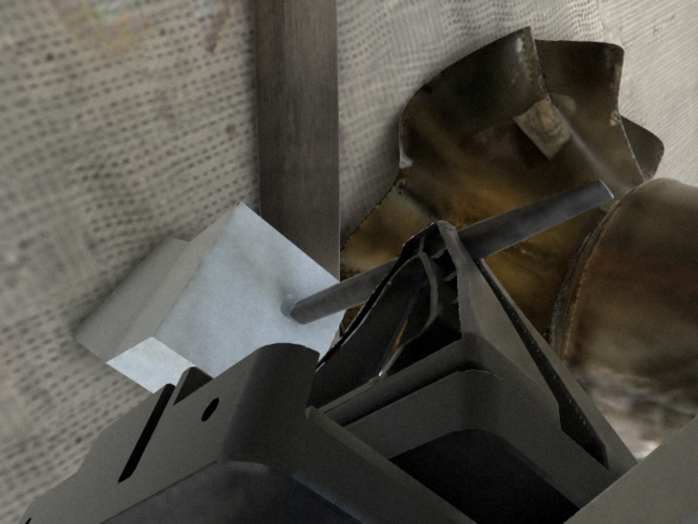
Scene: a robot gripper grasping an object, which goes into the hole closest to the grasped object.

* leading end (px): [299, 313]
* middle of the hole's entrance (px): [292, 308]
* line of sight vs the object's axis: 35 degrees
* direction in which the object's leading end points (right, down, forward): [-0.60, 0.28, 0.75]
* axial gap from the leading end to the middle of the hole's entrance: 3 mm
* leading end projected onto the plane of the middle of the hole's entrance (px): [294, 315]
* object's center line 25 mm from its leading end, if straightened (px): [343, 294]
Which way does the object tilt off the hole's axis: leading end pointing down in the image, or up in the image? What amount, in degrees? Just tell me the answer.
1 degree up
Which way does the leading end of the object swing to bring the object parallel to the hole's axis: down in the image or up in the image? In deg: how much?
1 degree down
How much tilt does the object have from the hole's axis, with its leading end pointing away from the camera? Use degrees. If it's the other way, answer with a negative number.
0
